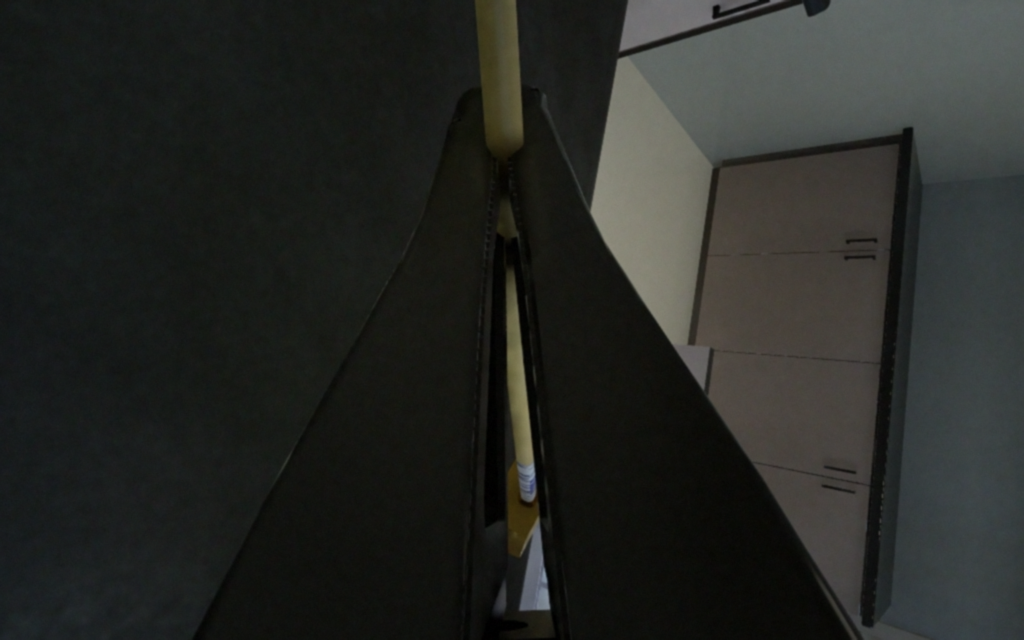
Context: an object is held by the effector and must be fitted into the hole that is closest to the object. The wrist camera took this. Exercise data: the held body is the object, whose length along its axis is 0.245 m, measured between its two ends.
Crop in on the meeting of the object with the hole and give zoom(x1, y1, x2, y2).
zoom(480, 460, 580, 560)
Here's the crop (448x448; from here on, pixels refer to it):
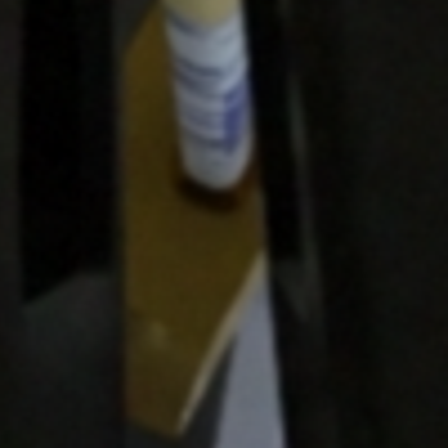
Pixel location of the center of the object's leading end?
[216, 155]
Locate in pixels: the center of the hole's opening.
[215, 165]
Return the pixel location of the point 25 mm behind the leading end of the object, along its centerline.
[212, 104]
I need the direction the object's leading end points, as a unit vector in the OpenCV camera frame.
[0.04, 0.48, 0.88]
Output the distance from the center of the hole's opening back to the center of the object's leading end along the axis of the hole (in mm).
2.6 mm
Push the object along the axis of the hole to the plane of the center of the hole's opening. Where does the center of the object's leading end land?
[214, 162]
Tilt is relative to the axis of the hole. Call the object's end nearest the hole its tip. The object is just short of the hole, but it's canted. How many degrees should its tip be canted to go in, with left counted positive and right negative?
+4°
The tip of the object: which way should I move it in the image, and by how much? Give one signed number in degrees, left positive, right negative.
4°
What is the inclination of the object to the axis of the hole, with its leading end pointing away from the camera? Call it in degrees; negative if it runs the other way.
6
